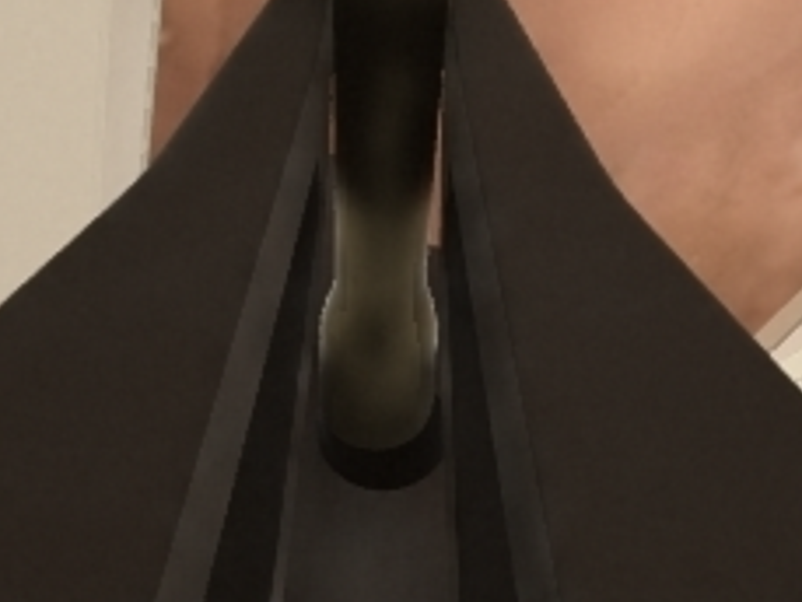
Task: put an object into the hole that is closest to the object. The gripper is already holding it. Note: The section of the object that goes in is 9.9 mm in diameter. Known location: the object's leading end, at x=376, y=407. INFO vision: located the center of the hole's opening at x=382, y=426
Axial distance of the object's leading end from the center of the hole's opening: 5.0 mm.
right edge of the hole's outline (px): x=450, y=432
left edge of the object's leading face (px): x=319, y=403
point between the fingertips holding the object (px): x=390, y=22
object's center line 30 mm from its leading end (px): x=386, y=124
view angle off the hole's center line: 35 deg
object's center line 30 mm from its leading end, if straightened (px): x=396, y=156
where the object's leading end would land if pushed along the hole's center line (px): x=373, y=443

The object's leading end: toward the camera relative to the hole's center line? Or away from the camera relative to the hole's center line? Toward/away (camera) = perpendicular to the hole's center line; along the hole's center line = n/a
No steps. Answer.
toward

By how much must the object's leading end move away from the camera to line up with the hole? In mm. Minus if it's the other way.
+1.7

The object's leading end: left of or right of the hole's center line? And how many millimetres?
left, 0.7 mm

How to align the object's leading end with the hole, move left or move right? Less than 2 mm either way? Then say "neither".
neither

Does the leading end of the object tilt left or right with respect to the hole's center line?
right

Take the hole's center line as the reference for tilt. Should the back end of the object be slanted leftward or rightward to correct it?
It should be slanted rightward.

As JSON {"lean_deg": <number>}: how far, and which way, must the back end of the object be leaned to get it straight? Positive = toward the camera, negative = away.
{"lean_deg": 7}

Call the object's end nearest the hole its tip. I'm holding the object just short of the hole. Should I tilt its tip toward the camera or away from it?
Away from the camera.
